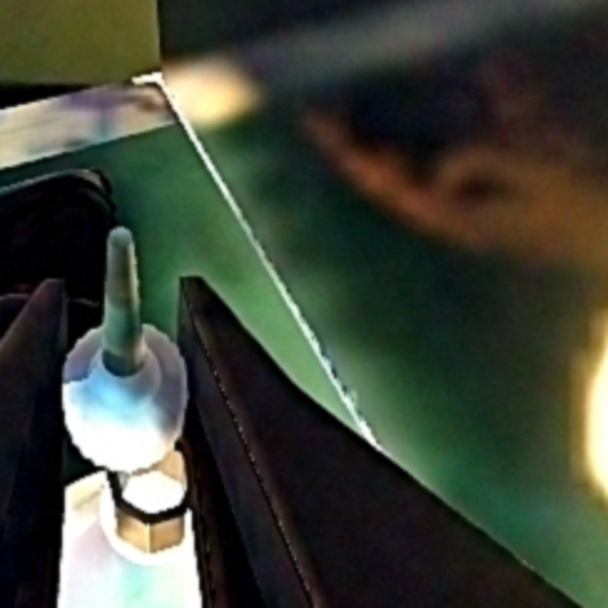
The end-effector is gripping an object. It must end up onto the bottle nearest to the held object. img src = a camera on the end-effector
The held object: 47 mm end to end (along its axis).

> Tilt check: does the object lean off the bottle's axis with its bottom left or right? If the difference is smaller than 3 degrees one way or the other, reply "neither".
neither

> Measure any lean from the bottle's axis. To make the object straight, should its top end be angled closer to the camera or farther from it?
It should be angled farther from the camera.

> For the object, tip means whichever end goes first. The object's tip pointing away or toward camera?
away

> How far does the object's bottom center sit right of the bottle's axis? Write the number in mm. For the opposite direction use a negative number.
-3.7

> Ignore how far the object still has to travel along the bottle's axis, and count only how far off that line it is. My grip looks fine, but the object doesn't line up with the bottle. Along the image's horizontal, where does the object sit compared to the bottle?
To the left of it.

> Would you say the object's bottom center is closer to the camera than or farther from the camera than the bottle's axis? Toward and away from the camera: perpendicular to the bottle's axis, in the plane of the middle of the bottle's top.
farther

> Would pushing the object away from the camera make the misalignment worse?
Yes

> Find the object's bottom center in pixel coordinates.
[125, 407]

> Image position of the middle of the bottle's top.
[153, 476]

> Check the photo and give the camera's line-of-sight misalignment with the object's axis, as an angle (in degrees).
18

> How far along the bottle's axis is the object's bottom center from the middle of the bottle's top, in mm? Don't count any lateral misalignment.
4.0 mm

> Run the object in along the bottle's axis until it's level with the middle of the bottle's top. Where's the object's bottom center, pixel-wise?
[125, 423]

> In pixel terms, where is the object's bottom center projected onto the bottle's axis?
[153, 460]
